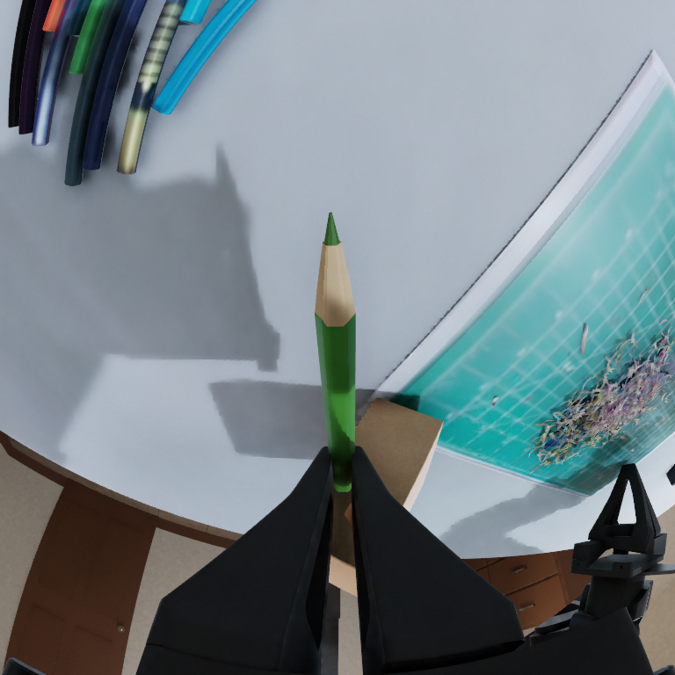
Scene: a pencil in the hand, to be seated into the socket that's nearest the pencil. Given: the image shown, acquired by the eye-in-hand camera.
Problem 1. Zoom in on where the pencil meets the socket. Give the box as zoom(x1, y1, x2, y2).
zoom(270, 420, 390, 540)
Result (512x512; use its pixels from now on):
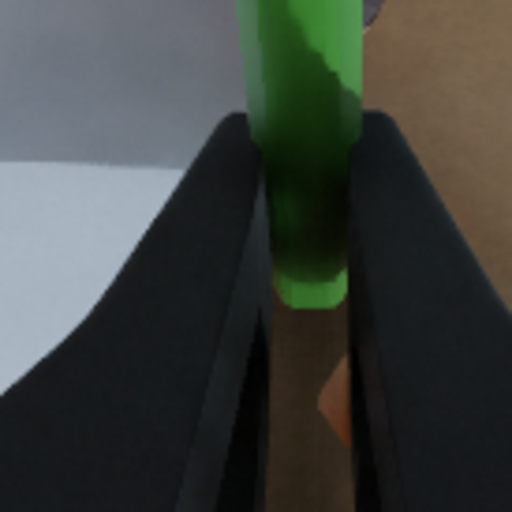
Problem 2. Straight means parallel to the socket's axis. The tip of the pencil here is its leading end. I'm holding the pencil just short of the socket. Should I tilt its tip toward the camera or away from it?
Toward the camera.
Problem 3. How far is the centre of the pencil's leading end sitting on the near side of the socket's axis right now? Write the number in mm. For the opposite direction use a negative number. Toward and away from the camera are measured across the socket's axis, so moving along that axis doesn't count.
-8
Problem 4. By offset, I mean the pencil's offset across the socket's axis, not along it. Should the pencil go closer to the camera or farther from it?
Closer
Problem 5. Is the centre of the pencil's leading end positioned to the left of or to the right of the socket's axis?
Left
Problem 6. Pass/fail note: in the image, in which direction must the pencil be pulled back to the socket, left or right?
Right
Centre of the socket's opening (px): [381, 400]
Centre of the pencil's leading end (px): [312, 272]
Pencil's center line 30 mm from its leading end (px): [303, 89]
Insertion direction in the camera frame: [0.03, 0.80, 0.59]
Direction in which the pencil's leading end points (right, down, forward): [0.03, 0.76, 0.65]
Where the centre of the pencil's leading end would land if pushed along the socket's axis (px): [314, 319]
